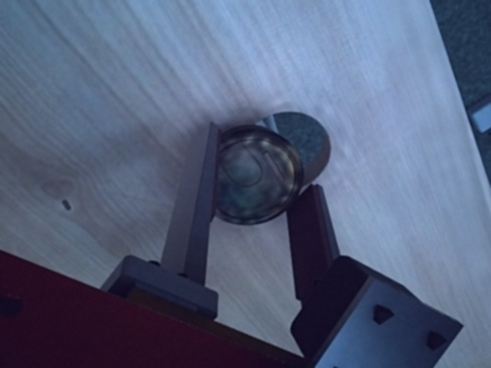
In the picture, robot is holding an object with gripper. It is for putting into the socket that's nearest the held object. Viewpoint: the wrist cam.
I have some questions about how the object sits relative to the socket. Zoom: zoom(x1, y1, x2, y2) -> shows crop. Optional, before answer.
zoom(140, 0, 410, 270)
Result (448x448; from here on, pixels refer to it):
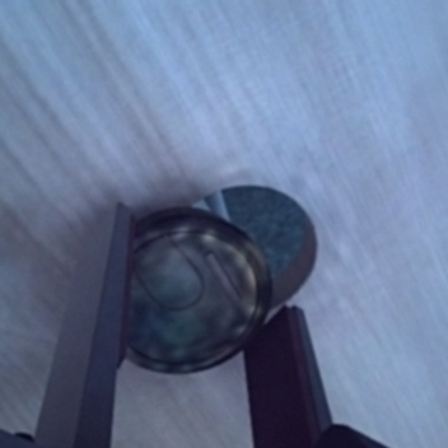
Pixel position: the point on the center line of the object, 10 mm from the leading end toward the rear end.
(184, 291)
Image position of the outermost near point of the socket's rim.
(228, 188)
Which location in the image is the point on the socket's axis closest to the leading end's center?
(245, 267)
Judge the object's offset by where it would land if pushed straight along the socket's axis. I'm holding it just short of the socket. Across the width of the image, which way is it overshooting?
To the left.
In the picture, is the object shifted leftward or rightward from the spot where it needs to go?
It's shifted leftward.
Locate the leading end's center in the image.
(179, 275)
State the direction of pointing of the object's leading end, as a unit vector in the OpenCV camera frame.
[-0.13, -0.47, 0.87]
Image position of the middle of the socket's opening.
(242, 255)
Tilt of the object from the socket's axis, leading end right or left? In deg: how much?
4.0 degrees left
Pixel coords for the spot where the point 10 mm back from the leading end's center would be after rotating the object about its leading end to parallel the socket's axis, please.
(182, 294)
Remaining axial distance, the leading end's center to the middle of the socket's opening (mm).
6.6 mm
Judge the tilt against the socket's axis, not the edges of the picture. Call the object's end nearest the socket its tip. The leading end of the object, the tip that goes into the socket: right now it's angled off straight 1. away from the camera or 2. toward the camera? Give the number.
1
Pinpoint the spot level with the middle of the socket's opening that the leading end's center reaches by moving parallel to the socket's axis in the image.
(177, 264)
